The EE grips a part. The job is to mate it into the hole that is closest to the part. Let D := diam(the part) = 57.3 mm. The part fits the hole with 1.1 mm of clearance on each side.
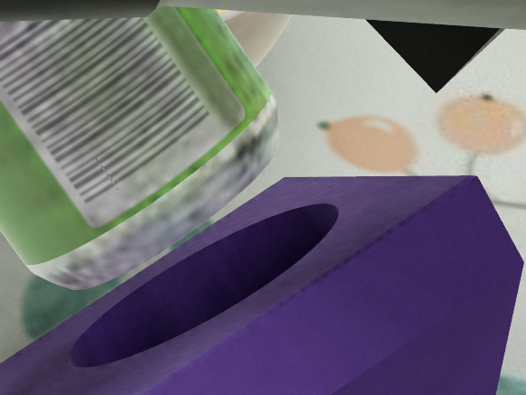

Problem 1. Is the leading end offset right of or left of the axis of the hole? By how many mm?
1.8 mm right
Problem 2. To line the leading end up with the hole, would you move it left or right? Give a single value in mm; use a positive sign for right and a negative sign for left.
-1.8
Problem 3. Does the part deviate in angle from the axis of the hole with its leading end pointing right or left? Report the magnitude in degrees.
5 deg right
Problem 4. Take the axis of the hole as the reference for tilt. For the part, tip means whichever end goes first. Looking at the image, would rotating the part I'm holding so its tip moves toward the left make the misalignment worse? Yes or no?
No
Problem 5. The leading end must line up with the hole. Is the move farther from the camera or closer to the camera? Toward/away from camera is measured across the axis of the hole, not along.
Farther
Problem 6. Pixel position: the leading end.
(174, 214)
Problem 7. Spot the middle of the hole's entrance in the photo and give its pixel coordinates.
(202, 284)
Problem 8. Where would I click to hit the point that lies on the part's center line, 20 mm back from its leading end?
(114, 129)
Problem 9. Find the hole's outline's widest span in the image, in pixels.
309
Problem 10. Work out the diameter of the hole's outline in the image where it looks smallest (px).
65
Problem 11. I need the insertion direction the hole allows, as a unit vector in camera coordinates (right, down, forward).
[0.48, 0.85, 0.22]
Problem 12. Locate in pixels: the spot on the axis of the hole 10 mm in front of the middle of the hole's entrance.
(177, 239)
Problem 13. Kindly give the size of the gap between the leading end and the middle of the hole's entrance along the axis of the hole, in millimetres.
14.9
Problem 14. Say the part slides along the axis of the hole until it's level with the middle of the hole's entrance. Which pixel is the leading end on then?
(212, 281)
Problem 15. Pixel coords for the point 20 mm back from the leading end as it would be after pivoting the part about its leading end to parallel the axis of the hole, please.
(122, 124)
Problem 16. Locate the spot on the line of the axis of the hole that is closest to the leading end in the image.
(164, 217)
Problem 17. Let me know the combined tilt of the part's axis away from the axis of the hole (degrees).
5
